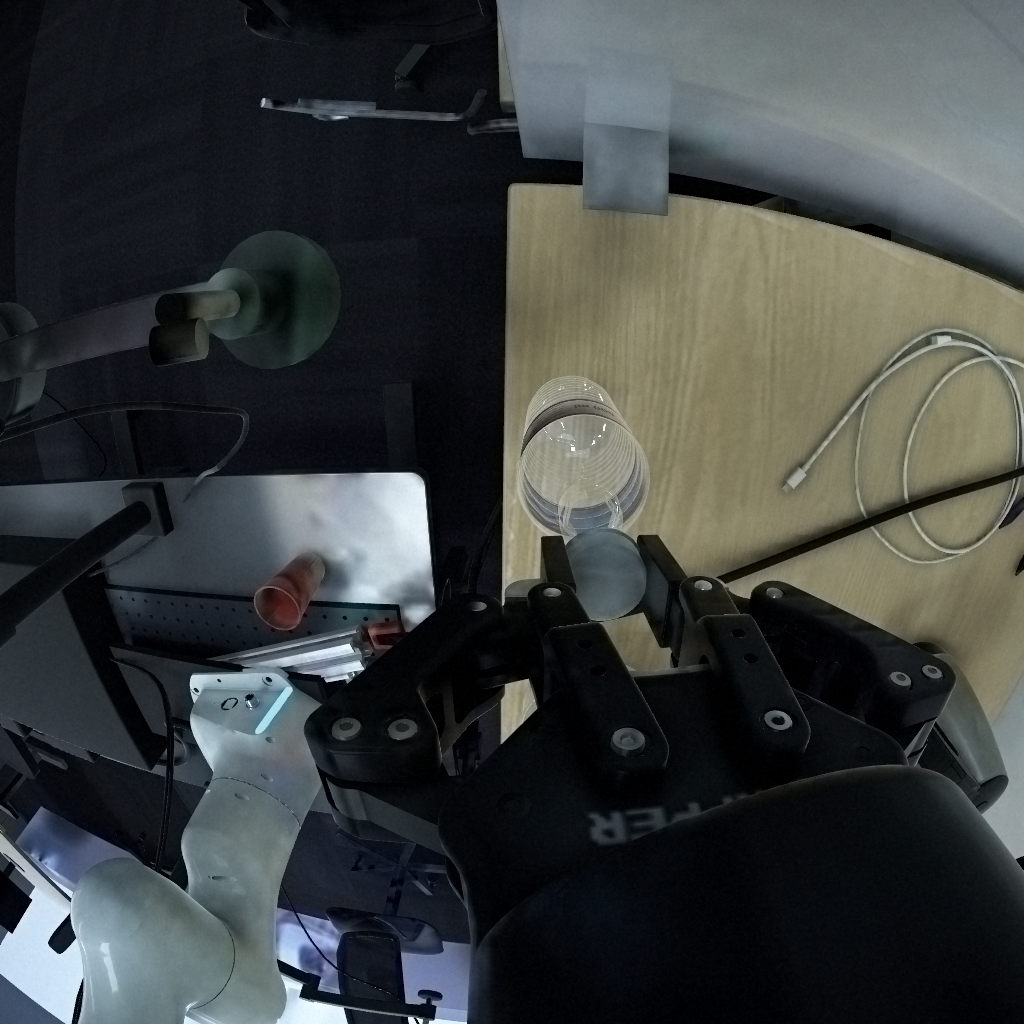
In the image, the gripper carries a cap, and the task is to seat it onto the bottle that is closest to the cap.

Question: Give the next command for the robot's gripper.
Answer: Swing the cap's back end 5° to the left and 3° away from the viewer, pivoting on its leading end. Then slide it straight on.
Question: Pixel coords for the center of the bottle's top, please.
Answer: (591, 522)
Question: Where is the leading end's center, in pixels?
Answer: (599, 568)
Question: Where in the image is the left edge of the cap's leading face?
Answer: (556, 577)
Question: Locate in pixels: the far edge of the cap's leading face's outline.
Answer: (606, 605)
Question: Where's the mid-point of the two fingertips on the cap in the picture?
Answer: (597, 562)
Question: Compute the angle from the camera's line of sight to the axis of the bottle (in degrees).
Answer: 25
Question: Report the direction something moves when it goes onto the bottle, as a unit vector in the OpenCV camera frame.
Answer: [0.06, -0.39, 0.92]
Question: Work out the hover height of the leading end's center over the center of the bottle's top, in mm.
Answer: 36
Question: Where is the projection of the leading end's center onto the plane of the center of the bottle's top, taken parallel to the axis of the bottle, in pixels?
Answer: (591, 523)
